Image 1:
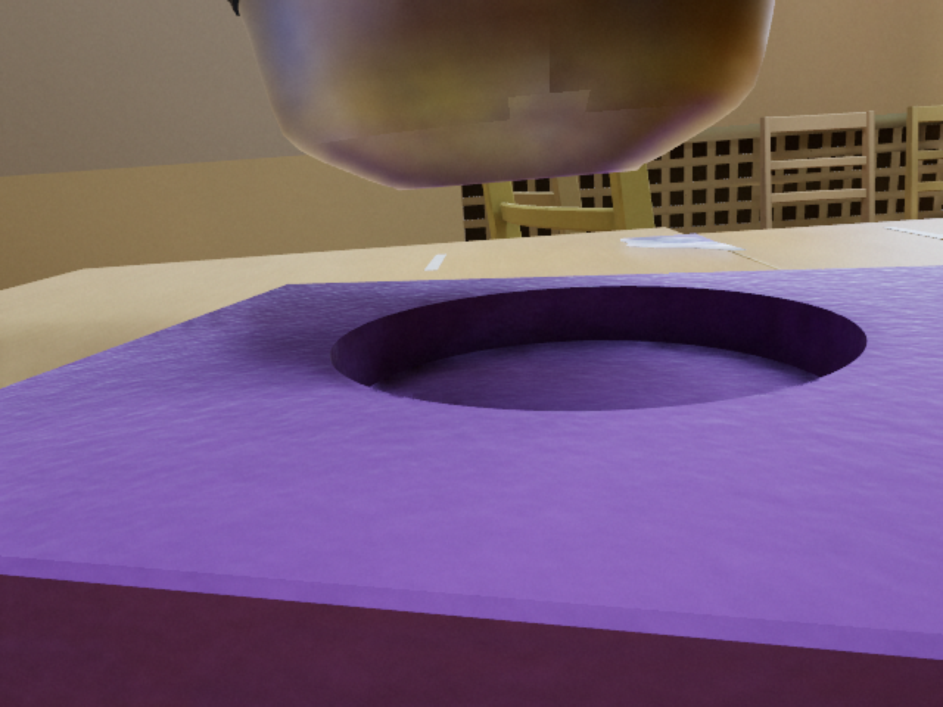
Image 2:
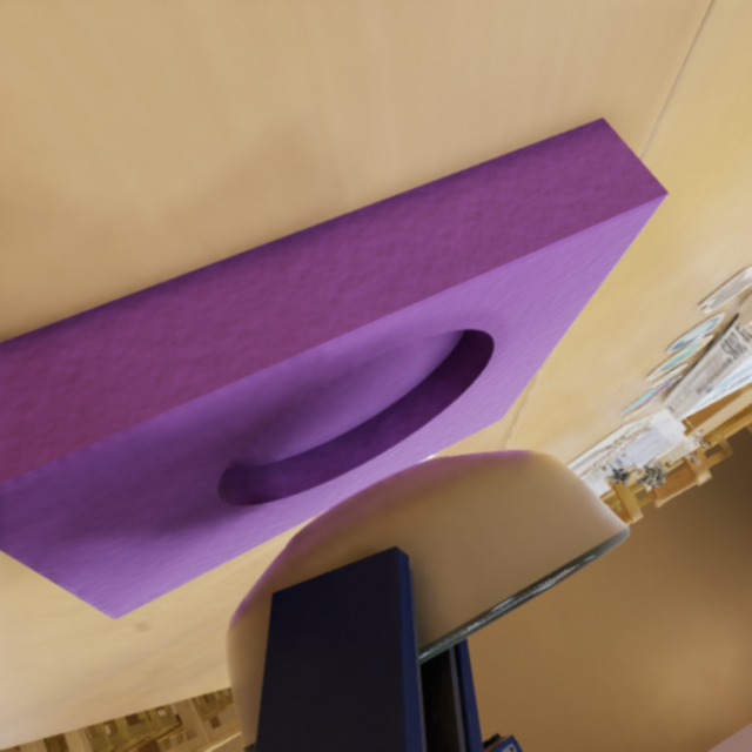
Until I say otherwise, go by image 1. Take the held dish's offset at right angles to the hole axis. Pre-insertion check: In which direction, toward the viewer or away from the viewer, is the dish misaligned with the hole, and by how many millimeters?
Away from the viewer, 20 mm

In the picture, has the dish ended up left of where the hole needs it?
Yes

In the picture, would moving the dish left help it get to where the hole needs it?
No

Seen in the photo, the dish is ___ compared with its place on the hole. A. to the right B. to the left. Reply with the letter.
B
